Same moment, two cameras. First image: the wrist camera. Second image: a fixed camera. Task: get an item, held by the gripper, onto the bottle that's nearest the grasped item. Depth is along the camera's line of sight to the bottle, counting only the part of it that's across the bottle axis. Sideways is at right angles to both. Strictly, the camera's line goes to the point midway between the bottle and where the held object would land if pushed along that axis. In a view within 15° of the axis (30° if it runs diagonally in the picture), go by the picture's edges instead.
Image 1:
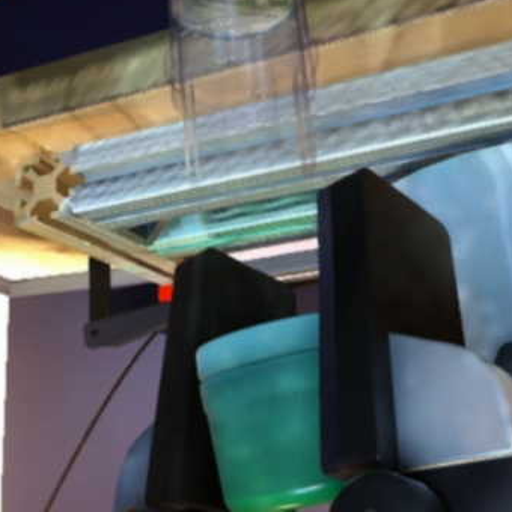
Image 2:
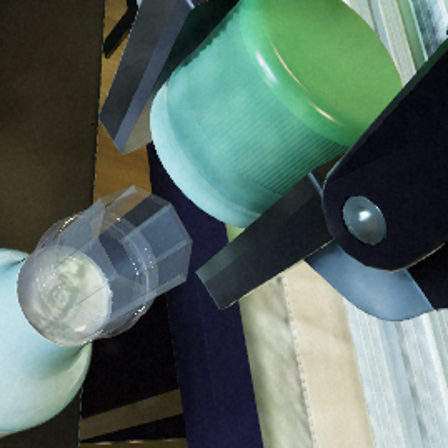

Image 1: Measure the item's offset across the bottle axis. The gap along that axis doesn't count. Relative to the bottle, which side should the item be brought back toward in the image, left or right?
Left
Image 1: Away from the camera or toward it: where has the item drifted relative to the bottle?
Toward it
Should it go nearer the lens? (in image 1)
No
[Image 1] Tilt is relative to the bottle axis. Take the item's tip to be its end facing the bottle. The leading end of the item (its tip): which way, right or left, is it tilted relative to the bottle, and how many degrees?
Left, 6°
